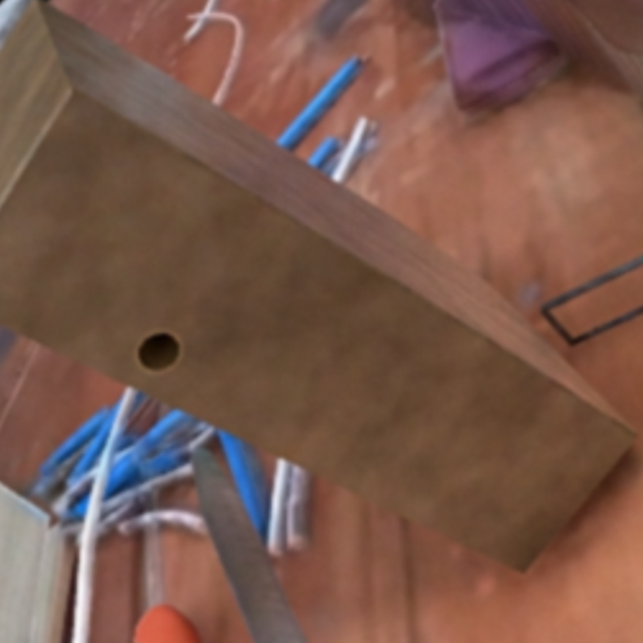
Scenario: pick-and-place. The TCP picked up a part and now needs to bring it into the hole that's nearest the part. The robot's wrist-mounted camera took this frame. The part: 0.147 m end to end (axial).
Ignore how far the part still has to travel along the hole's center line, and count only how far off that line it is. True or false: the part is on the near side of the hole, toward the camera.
False
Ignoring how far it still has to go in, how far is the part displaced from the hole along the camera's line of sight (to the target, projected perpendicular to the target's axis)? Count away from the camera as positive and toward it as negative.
+1.7 mm
